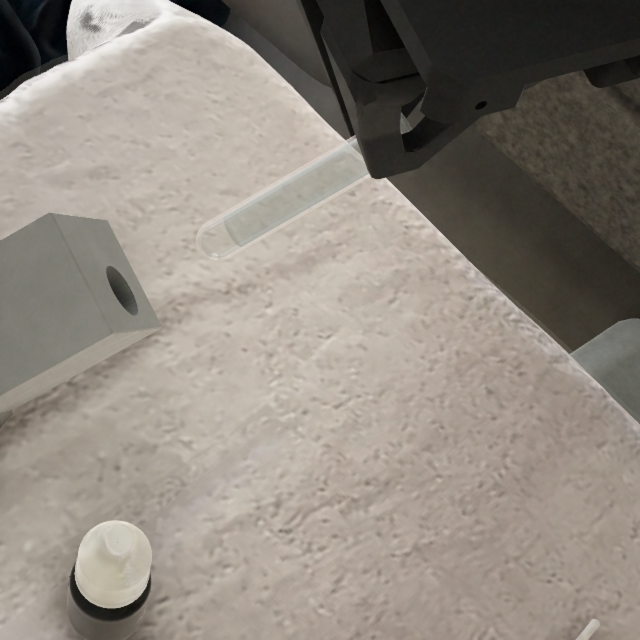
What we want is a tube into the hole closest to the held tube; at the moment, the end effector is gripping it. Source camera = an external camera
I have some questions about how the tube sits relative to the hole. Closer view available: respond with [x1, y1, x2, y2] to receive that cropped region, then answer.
[40, 100, 360, 420]
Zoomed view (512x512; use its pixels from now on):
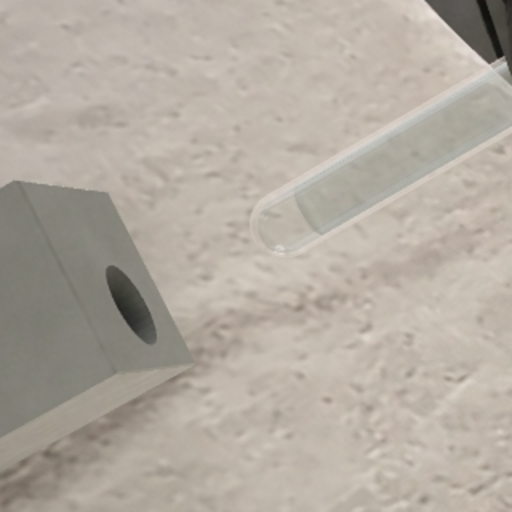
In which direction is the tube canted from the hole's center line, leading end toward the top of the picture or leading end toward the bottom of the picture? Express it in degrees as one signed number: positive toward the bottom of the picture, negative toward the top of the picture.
+1
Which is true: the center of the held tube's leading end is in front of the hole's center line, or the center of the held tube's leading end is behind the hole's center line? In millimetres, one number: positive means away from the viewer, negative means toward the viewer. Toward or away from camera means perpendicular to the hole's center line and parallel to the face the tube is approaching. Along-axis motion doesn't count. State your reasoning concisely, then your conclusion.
Leading end at [255, 241], hole at [131, 305]
Gap along the axis ≈ 24.5 mm
Pushed straight in, it lands at [136, 307]
Its miss has a component of 3.4 px away from the viewer
Scale that way ≈ 1.69 px/mm
Offset = 3.4 / 1.69 = 2.0 mm
=> +2.0
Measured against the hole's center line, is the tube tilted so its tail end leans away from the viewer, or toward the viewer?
Toward
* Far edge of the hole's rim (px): [143, 298]
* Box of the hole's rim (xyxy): [105, 265, 156, 345]
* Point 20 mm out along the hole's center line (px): [228, 250]
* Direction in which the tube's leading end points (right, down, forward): [-0.85, 0.47, 0.23]
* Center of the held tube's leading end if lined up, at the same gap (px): [251, 238]
